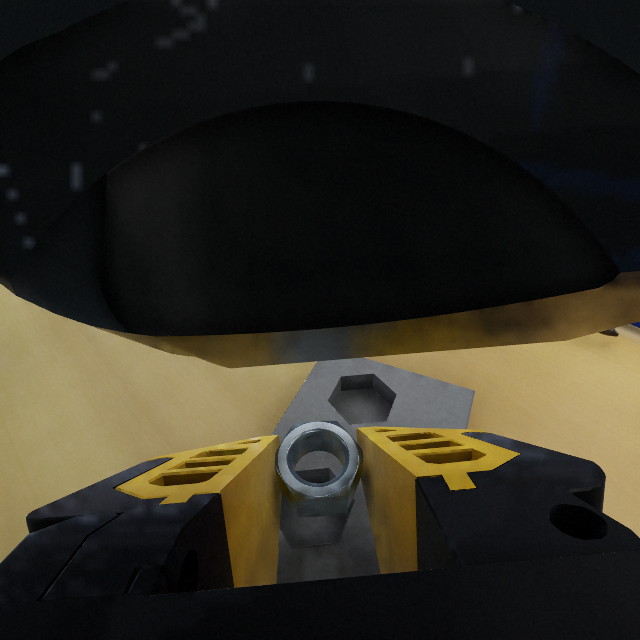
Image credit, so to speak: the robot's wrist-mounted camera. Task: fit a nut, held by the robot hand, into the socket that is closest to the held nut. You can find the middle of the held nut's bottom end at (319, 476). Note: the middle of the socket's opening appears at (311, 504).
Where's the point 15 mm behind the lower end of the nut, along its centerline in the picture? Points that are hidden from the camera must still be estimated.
(317, 449)
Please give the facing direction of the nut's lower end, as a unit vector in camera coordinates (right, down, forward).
[0.02, 0.74, 0.67]
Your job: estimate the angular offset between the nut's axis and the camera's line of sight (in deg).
27°
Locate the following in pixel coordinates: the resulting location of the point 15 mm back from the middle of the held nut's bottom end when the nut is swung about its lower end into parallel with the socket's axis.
(316, 448)
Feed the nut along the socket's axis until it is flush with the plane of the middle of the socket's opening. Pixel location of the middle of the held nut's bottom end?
(321, 504)
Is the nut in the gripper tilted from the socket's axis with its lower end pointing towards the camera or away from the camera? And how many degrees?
away, 1°
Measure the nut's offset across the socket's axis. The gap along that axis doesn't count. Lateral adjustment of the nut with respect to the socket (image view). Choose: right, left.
Left
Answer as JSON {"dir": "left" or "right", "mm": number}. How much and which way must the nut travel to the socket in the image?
{"dir": "left", "mm": 3.0}
